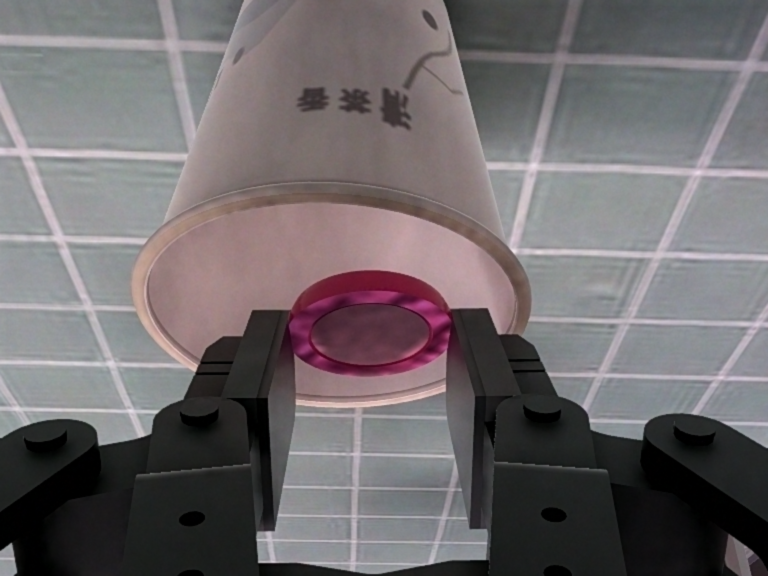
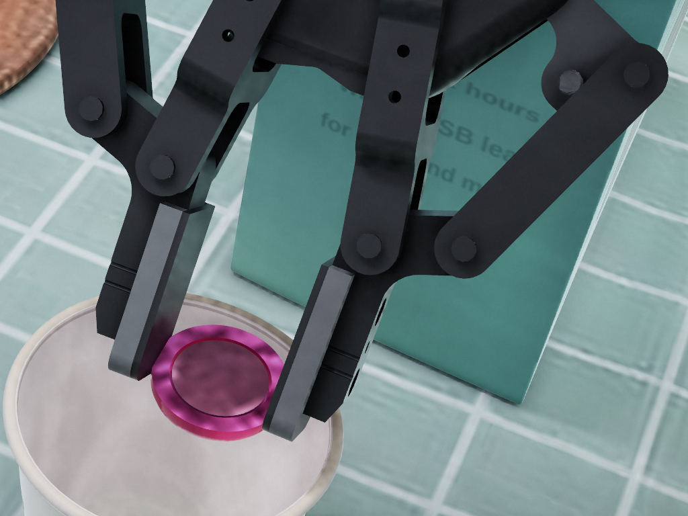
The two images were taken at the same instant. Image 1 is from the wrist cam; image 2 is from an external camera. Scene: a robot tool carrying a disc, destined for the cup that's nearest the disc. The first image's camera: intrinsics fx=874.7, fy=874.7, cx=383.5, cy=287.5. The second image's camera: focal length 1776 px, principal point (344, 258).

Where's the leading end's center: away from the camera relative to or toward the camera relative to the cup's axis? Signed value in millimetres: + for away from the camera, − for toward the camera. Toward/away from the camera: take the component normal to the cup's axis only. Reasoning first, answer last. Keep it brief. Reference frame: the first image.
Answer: The first image: leading end at (370, 309), cup at (333, 317)
The second image: leading end at (217, 394), cup at (176, 406)
Let g be the gap along the axis, d the offset away from the first image's camera, and s the offset to the right in the first image
s ≈ 6.7 mm
In the first image it looks -1.8 mm out along the axis: 0.83 g + 0.55 d - 0.01 s = -1.8
In the second image it looks 3.8 mm out along the axis: 0.66 g - 0.71 d - 0.24 s = 3.8
Solving: g = 1.8 mm, d = -5.9 mm
=> -5.9
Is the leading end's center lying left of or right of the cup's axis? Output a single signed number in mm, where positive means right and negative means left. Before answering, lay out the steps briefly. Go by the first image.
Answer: Leading end at (370, 309), cup at (333, 317)
Gap along the axis ≈ 1.8 mm
Pushed straight in, it lands at (370, 300)
Its miss has a component of 36.2 px right
Scale that way ≈ 5.42 px/mm
Offset = 36.2 / 5.42 = 6.7 mm
=> 6.7
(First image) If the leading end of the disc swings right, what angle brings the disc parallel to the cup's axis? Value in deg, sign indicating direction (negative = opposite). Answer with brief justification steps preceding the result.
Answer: Leading end at (370, 309)
10 mm back along its center line: (370, 357)
If it were straight, that would be at (369, 356)
The difference has a component of 1.2 px right
At about 5.74 px/mm, that's 1.2 / 5.74 = 0.2 mm
Its tail end leans asin(0.2 / 10) = 1° that way, so its leading end points left
=> 1
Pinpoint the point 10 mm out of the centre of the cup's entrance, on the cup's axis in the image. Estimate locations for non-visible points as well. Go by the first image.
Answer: (331, 363)
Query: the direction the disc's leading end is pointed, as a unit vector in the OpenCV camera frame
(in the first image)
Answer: [-0.02, -0.82, 0.57]
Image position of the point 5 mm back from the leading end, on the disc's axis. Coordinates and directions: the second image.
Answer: (220, 379)
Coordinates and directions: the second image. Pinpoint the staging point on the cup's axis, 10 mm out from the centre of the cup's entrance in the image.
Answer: (181, 375)
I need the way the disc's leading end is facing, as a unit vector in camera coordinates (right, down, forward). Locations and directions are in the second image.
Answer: [-0.18, 0.70, 0.69]
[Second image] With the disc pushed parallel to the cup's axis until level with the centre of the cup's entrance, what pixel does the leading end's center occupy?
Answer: (216, 400)
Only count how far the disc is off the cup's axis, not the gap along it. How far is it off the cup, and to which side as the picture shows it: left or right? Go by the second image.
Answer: 8.1 mm to the right
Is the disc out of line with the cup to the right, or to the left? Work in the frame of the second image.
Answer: right
